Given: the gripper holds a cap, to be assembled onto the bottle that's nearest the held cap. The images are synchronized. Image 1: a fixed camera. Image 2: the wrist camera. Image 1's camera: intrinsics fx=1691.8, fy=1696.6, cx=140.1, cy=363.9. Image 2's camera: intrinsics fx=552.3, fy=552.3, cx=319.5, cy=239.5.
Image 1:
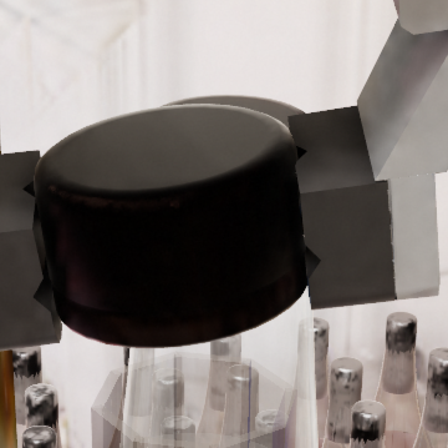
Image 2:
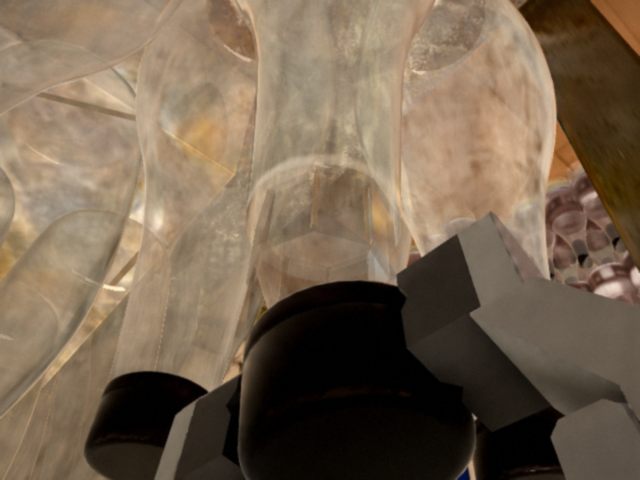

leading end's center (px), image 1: (181, 288)
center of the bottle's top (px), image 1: (195, 398)
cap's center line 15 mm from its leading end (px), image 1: (164, 168)
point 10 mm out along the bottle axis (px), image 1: (195, 321)
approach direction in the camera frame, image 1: [0.01, 0.89, 0.46]
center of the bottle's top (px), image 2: (320, 281)
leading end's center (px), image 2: (345, 353)
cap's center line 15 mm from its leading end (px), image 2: (356, 446)
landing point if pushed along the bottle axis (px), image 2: (346, 292)
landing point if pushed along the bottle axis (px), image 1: (181, 380)
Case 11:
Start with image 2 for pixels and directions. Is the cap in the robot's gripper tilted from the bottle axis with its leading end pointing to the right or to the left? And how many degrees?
left, 5.4 degrees
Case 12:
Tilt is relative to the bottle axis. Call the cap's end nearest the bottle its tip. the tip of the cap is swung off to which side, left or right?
left
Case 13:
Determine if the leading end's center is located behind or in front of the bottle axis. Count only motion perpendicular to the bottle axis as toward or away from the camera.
behind
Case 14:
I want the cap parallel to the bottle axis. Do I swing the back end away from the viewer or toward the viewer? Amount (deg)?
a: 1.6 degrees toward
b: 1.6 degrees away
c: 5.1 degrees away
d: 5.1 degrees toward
c
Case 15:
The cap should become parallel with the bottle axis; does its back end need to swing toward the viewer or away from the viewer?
away
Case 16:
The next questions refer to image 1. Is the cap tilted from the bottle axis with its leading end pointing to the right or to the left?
right
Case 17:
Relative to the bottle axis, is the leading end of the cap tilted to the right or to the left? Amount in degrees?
right, 7.4 degrees
